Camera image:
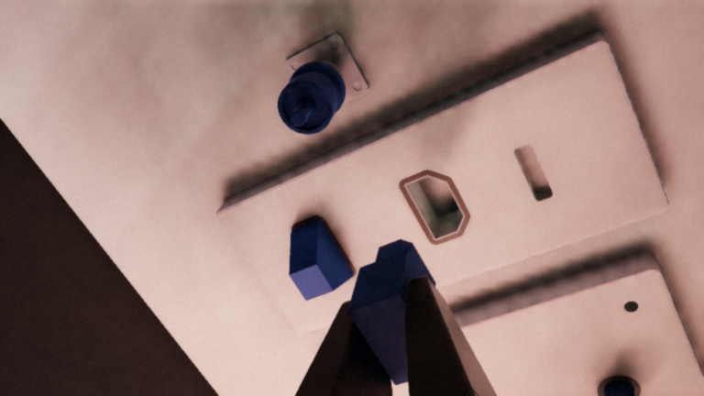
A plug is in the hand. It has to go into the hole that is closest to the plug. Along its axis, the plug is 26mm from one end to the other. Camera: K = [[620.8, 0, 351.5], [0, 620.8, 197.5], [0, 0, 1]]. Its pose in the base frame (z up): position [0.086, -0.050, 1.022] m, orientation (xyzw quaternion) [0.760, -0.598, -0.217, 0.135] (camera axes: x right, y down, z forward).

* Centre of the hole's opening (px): (437, 206)
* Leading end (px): (409, 268)
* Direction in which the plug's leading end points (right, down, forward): [0.18, -0.48, 0.86]
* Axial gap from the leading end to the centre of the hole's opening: 27 mm
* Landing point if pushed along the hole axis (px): (418, 213)

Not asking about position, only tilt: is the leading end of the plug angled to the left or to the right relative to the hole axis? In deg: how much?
0 degrees

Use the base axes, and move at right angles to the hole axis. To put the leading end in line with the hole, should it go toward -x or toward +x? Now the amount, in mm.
+x, 4 mm

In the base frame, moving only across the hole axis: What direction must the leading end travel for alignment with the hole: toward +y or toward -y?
-y

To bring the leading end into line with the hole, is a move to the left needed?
No

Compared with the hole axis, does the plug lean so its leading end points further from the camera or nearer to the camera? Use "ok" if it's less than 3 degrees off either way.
ok

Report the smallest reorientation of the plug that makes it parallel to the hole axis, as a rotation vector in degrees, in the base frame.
[0, 1, 0]

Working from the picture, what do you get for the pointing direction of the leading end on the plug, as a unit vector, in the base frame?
[0.02, 0.00, -1.00]

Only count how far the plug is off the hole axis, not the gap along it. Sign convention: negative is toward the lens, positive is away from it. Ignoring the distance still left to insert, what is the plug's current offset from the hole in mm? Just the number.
3

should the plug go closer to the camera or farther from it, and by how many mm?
closer to the camera, 3 mm
